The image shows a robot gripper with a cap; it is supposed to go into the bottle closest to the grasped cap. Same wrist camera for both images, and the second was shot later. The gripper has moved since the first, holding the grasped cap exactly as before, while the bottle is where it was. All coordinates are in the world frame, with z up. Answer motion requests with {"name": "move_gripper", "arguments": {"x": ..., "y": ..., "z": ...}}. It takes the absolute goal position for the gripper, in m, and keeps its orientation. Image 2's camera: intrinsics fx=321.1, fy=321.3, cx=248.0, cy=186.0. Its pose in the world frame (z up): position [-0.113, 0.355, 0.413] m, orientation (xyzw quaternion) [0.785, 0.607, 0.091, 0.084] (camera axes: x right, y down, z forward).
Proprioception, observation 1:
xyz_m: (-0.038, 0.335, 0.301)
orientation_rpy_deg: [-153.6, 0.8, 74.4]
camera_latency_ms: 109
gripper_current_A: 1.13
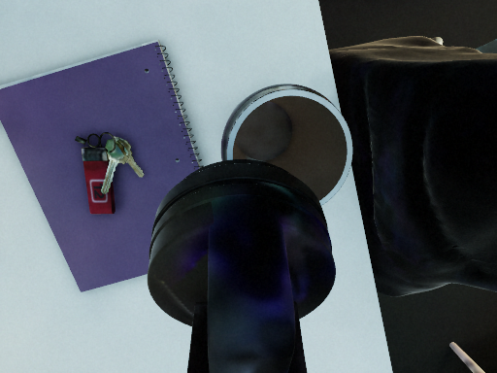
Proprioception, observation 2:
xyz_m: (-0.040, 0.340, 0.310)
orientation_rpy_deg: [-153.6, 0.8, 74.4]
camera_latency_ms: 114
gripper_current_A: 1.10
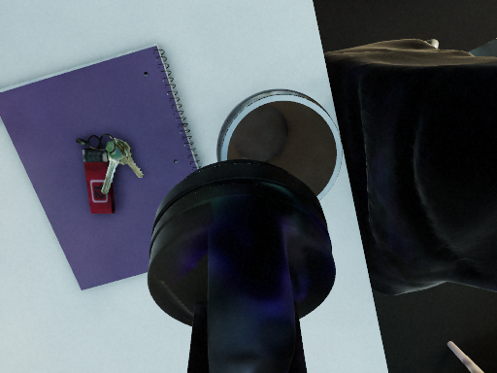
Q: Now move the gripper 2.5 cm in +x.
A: {"name": "move_gripper", "arguments": {"x": -0.015, "y": 0.340, "z": 0.310}}
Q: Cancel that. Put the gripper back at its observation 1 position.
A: {"name": "move_gripper", "arguments": {"x": -0.038, "y": 0.335, "z": 0.301}}
